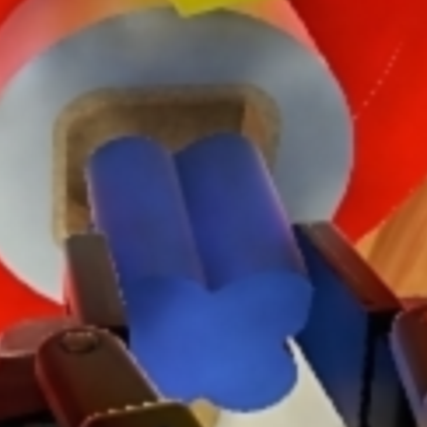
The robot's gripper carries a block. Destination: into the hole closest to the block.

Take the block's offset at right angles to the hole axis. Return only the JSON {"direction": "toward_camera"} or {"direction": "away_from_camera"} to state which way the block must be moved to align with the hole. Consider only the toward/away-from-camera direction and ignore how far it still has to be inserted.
{"direction": "toward_camera"}
